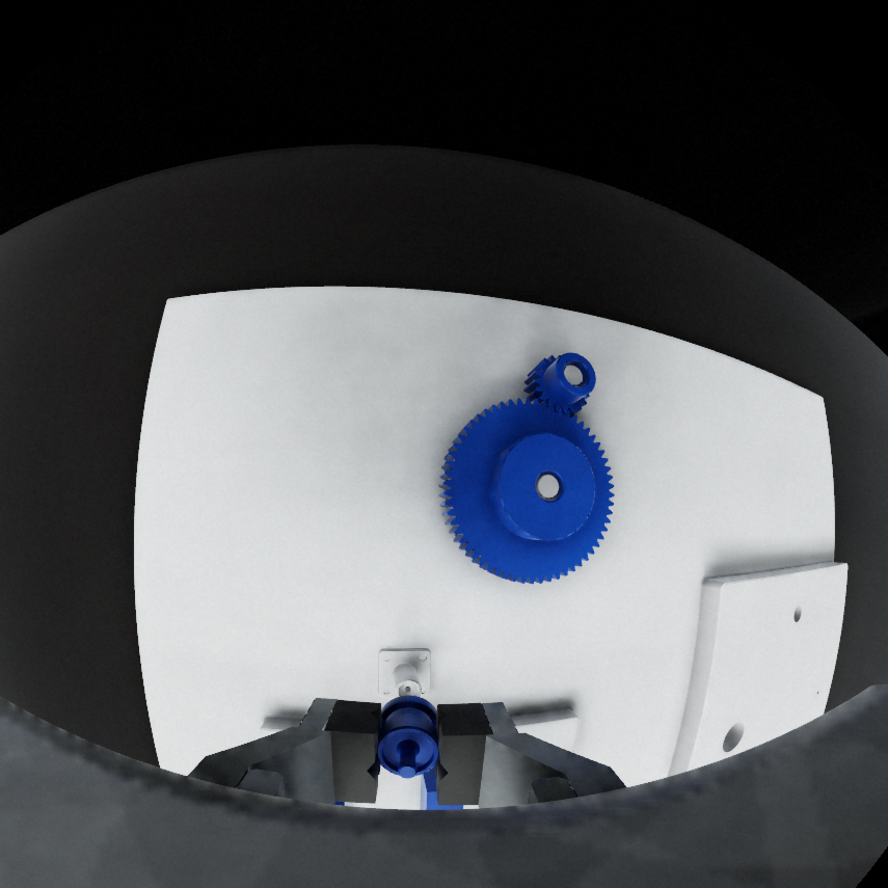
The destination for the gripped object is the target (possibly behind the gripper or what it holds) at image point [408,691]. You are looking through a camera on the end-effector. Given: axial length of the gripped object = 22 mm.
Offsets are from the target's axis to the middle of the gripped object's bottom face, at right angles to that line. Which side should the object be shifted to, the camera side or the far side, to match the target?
The far side, 4.0 mm.
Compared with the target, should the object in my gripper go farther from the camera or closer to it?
It should go farther from the camera.
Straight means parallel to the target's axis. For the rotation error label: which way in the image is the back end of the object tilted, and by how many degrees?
Left, 6°
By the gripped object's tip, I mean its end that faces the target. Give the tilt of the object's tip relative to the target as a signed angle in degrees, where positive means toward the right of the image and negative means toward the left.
+6°
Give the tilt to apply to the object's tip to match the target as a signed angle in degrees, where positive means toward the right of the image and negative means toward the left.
-6°
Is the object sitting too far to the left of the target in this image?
Yes
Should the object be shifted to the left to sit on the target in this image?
No
